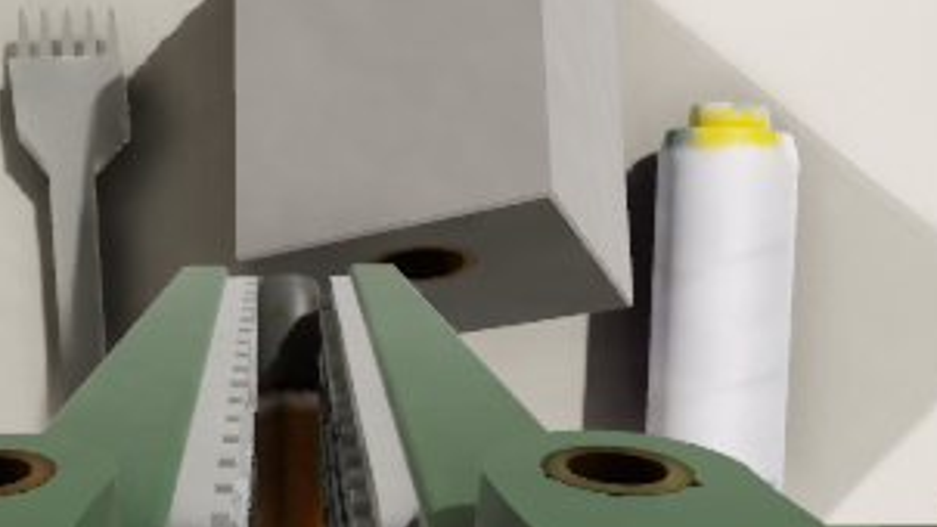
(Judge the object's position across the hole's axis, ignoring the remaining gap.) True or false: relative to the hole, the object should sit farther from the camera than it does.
True
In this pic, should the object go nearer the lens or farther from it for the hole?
Farther
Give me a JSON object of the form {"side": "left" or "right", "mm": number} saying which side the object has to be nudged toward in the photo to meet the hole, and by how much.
{"side": "right", "mm": 15}
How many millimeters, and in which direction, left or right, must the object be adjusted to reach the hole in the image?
15 mm, right
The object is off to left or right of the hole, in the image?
Left
